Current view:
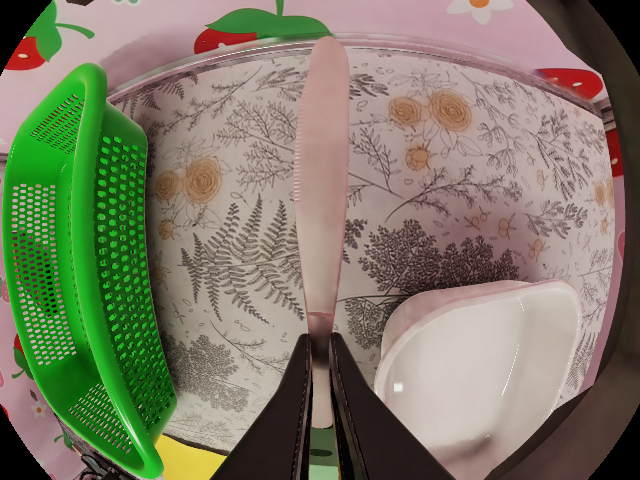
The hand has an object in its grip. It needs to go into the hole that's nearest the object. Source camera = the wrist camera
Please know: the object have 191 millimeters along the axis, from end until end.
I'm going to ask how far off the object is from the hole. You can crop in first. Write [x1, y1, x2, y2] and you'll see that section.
[230, 310, 400, 480]
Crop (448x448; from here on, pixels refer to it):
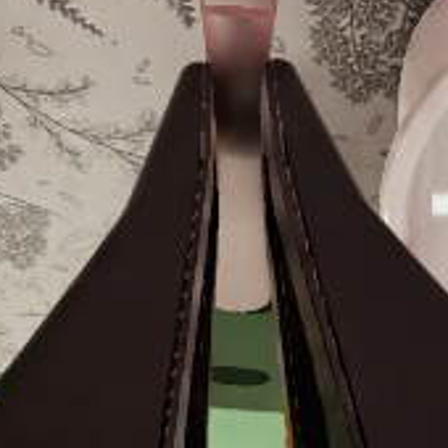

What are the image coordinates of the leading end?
x=235, y=309

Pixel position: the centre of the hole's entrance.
x=233, y=376

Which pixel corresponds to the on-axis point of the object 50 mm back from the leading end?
x=236, y=198

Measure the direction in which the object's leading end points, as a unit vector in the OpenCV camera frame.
[-0.01, 0.93, 0.36]

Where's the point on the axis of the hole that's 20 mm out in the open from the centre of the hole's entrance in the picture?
x=235, y=329

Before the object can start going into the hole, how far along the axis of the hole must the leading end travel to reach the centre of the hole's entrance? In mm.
22 mm

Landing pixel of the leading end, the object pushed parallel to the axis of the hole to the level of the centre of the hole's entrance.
x=234, y=362

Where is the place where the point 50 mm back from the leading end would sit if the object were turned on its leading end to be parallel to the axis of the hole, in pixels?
x=238, y=147

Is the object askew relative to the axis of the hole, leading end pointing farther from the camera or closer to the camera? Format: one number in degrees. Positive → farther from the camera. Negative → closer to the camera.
17

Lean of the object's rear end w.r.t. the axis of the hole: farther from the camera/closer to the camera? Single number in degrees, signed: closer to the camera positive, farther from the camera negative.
17

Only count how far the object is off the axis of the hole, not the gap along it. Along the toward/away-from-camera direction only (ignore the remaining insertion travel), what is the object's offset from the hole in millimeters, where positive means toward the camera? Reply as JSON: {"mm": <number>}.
{"mm": -5}

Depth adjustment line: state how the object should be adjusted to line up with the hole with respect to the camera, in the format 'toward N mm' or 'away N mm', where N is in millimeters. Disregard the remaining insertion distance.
toward 5 mm
